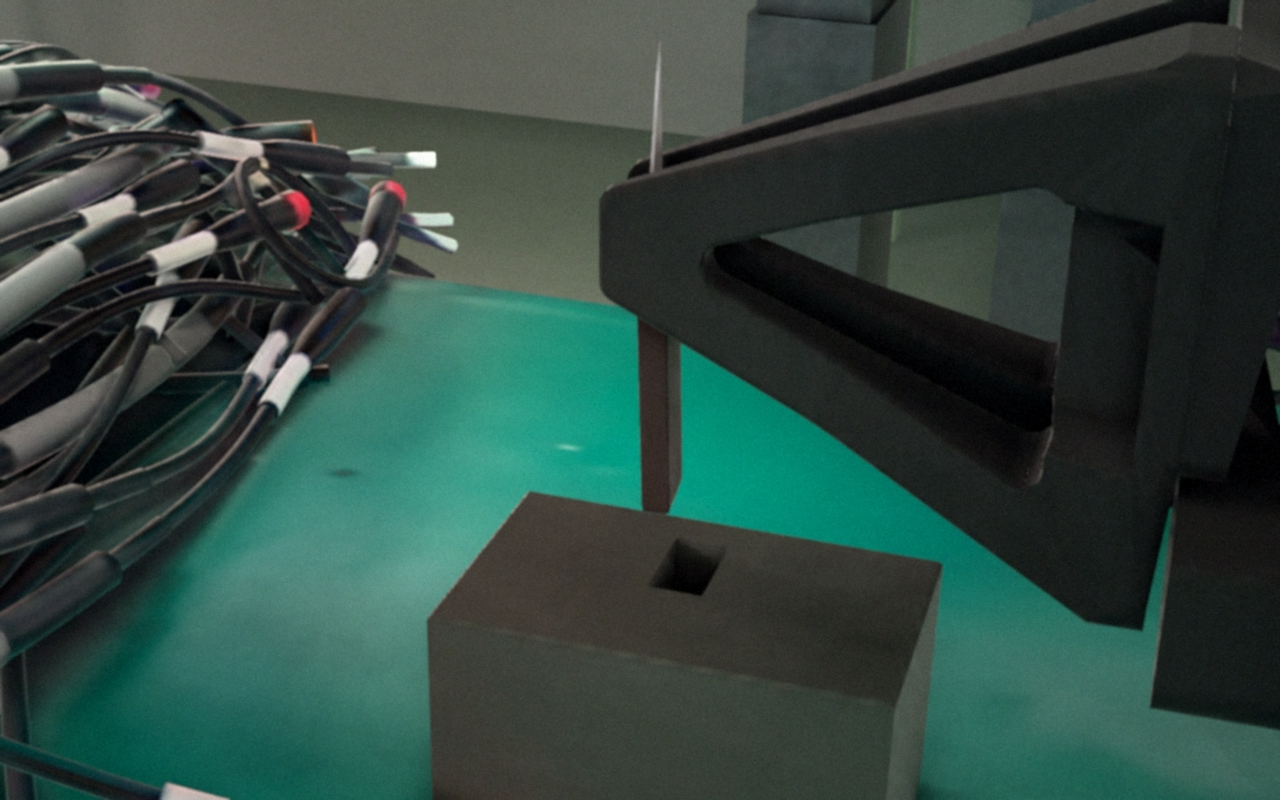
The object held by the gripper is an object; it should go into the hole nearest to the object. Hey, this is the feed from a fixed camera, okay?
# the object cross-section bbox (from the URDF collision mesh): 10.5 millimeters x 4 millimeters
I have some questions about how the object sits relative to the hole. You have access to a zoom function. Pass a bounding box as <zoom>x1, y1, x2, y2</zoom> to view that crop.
<zoom>440, 180, 850, 590</zoom>
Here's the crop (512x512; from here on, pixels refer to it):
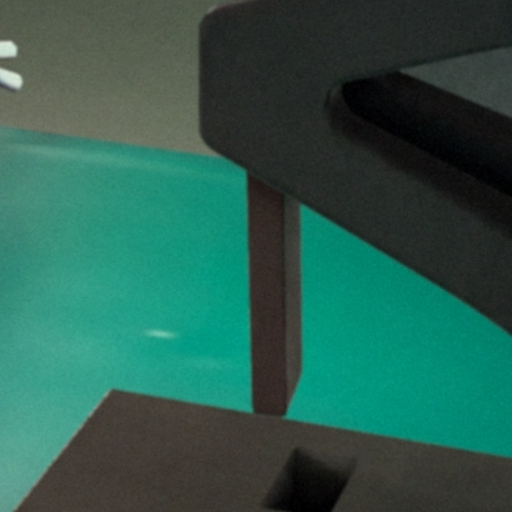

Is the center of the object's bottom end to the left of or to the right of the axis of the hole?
Left

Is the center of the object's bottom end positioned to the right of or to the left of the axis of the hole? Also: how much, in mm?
Left, 4.1 mm

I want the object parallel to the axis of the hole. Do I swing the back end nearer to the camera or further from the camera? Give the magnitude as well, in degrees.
Nearer, 0.3°

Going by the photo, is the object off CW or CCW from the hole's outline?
It's off 6.2° CCW.

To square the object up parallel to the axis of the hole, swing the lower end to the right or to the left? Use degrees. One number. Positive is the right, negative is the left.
-2.5

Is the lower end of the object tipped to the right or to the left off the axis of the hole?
Right

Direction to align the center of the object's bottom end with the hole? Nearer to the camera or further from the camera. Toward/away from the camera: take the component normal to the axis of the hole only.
Nearer

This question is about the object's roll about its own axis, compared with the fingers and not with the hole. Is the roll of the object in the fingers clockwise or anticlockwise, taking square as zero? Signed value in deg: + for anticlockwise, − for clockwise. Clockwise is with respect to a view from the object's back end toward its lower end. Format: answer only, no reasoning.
6.2

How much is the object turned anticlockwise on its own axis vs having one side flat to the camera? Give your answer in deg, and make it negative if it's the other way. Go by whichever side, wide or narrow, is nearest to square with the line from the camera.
-11.2
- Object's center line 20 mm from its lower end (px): x=274, y=236
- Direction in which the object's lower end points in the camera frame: [0.02, 0.91, 0.42]
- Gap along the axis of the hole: 10.0 mm
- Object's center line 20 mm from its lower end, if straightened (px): x=282, y=237
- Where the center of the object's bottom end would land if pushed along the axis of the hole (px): x=275, y=478
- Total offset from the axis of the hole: 4.1 mm
